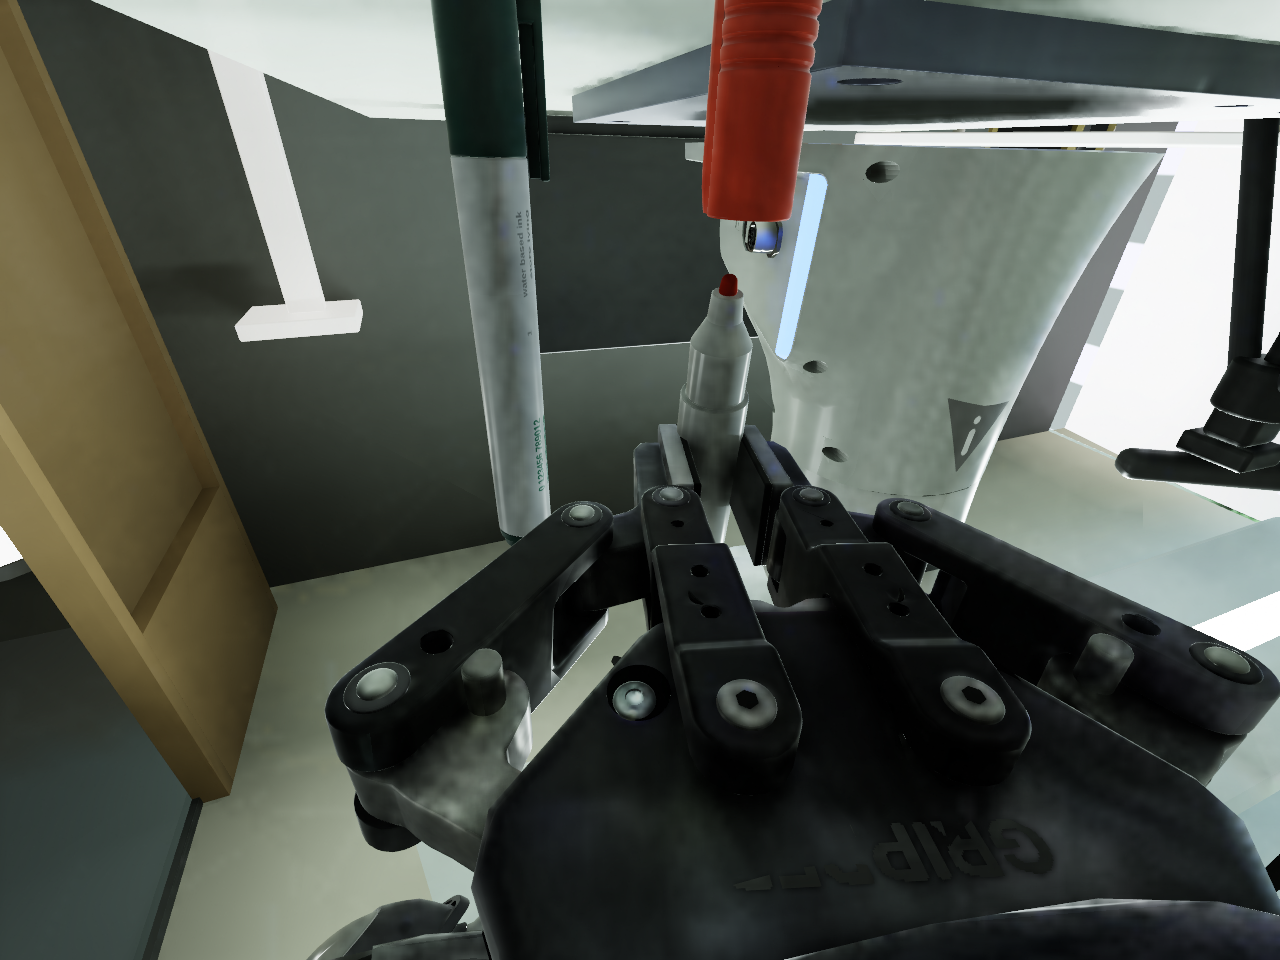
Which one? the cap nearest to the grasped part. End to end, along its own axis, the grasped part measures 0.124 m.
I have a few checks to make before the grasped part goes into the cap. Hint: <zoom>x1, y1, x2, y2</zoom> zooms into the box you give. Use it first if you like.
<zoom>630, 150, 880, 400</zoom>
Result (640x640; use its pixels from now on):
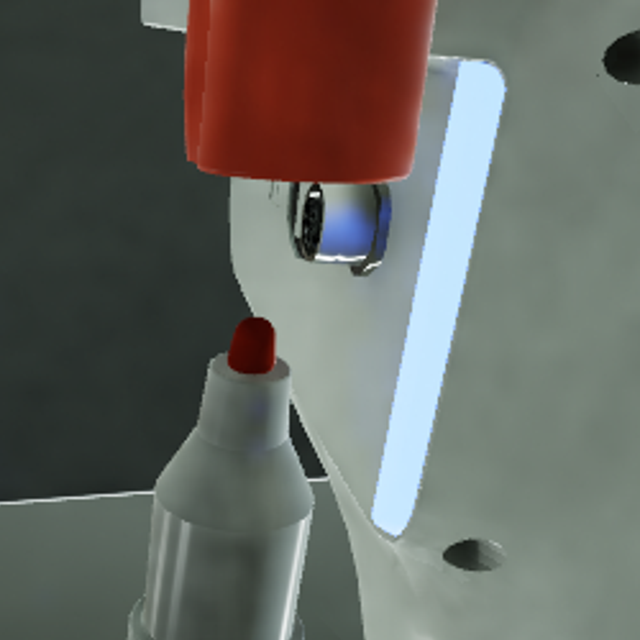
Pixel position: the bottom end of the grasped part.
(256, 319)
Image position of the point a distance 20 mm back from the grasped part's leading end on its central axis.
(228, 532)
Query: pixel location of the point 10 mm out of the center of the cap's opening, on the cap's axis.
(288, 303)
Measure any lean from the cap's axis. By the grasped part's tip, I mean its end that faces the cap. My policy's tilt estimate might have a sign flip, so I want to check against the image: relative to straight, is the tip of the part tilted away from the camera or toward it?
The tip is tilted toward the camera.
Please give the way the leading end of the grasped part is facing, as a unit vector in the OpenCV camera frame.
[0.02, -0.75, -0.66]
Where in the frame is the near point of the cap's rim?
(301, 180)
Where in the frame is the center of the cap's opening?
(301, 170)
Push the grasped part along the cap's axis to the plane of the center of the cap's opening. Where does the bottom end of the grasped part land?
(270, 167)
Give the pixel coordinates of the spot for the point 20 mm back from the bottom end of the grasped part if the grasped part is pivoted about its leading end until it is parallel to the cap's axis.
(236, 549)
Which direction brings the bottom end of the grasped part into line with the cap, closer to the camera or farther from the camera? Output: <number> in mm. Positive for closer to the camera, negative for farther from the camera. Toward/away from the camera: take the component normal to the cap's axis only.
1.5
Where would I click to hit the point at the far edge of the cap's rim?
(301, 161)
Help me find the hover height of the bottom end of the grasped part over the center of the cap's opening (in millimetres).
11.6
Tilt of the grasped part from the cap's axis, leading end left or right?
right
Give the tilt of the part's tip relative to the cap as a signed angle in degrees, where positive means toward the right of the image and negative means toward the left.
+3°
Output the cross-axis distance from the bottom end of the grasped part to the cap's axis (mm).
2.9
